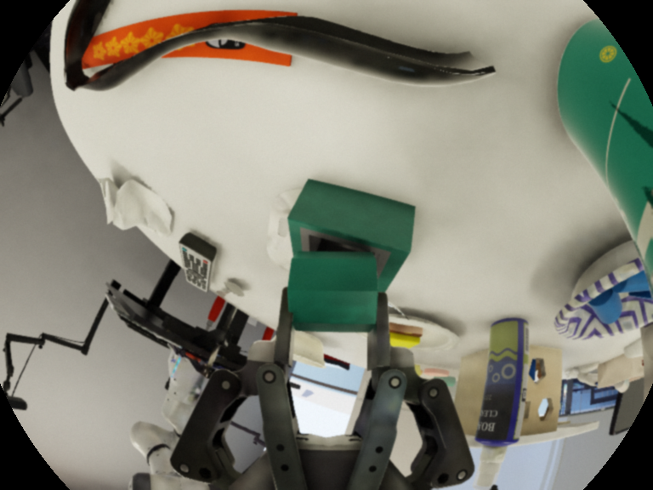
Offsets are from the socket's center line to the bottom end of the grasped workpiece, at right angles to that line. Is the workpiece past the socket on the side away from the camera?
No
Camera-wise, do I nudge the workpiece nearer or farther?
farther
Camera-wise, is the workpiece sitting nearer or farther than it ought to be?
nearer
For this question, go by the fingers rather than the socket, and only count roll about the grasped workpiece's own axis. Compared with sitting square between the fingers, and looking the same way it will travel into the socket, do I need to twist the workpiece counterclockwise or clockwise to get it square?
clockwise
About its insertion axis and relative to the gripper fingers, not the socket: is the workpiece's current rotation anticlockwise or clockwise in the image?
anticlockwise
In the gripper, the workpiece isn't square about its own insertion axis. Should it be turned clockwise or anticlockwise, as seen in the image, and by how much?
clockwise, 7°
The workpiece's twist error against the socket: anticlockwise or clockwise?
The twist error is anticlockwise.
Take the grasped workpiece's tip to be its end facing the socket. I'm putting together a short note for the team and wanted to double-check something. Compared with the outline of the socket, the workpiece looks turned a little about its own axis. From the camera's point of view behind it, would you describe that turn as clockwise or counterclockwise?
Counterclockwise
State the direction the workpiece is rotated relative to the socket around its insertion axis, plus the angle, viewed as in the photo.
counterclockwise, 5°
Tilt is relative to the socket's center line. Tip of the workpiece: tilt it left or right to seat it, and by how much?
Right by 14°
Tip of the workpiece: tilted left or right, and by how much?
Left by 14°
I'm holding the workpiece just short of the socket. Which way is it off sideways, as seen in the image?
Left.
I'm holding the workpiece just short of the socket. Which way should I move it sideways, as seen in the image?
Right.
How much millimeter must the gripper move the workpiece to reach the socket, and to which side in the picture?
3.8 mm to the right
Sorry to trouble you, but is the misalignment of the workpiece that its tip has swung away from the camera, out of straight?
Yes
